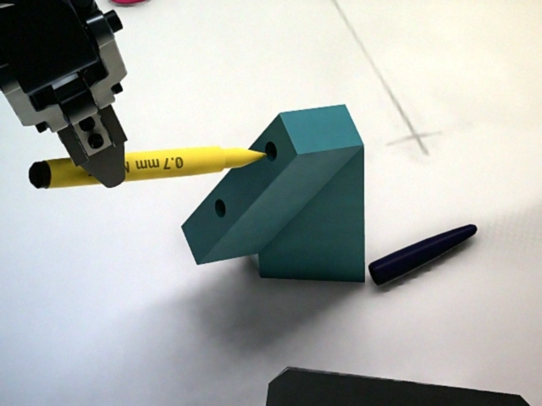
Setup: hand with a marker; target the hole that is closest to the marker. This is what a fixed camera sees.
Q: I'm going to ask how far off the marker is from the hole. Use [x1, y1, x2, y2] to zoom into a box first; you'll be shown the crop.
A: [190, 90, 290, 190]
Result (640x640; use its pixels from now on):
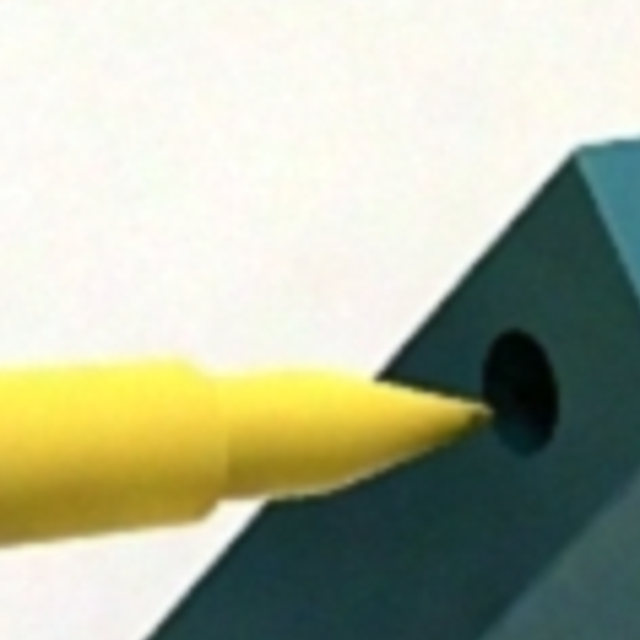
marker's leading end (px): (491,415)
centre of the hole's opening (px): (520,393)
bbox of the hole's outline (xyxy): [482, 330, 558, 456]
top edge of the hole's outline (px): (511,329)
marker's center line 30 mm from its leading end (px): (68,452)
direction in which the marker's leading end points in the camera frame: [0.83, -0.09, 0.55]
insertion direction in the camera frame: [0.81, -0.14, 0.57]
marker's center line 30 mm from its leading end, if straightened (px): (78,475)
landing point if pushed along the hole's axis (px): (511,412)

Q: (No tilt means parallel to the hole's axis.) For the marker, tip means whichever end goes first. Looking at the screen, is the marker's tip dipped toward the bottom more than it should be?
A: Yes

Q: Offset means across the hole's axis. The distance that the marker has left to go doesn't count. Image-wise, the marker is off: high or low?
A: Low

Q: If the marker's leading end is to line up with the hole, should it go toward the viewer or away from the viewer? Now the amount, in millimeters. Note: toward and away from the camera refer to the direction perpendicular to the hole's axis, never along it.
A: toward, 1.2 mm

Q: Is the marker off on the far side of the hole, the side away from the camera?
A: Yes
